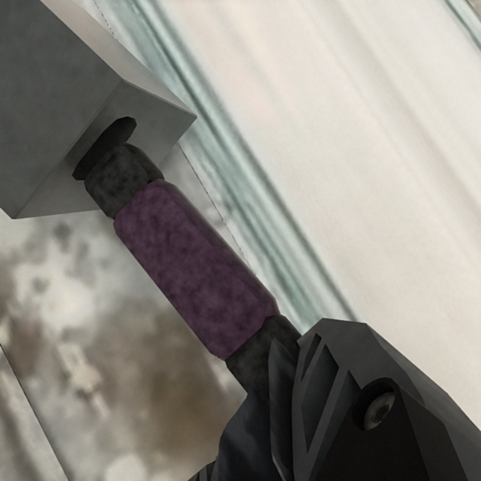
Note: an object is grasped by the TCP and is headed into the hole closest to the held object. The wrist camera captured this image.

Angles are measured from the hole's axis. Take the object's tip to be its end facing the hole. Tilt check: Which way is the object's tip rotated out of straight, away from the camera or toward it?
The tip is rotated 11° away from the camera.
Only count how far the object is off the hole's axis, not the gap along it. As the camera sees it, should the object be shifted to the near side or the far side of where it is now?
the near side
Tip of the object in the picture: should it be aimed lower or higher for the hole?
lower
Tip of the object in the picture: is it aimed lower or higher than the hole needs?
higher
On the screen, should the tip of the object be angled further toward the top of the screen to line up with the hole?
No
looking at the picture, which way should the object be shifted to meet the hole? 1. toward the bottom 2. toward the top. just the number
2
